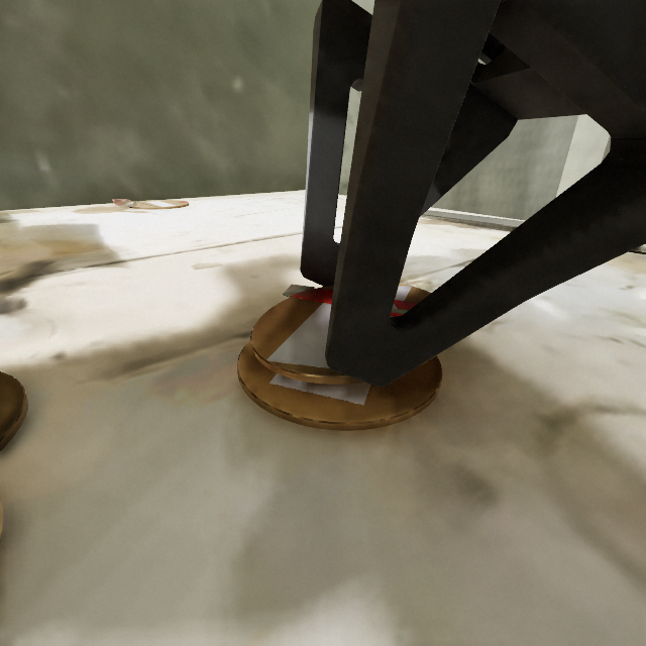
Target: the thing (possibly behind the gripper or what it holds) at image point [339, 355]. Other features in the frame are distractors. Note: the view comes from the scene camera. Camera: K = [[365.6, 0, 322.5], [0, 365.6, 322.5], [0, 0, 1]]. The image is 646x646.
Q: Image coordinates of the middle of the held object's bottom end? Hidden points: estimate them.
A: [349, 324]
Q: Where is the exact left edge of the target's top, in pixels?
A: [240, 349]
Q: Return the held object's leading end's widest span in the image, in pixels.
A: 203
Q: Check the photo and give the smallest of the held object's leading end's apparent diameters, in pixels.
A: 96
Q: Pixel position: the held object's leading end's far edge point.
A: [350, 287]
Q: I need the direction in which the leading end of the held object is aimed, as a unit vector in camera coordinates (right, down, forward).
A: [0.13, 0.88, 0.45]
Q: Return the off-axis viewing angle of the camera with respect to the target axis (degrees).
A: 60
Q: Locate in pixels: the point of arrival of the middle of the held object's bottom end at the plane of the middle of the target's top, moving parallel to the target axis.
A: [348, 346]
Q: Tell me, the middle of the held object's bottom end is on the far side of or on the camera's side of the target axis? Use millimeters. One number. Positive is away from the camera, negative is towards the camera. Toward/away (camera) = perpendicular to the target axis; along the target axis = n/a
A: 5
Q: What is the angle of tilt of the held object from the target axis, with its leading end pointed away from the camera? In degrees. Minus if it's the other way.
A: 2
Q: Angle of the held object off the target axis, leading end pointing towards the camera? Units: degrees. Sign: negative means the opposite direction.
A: -2
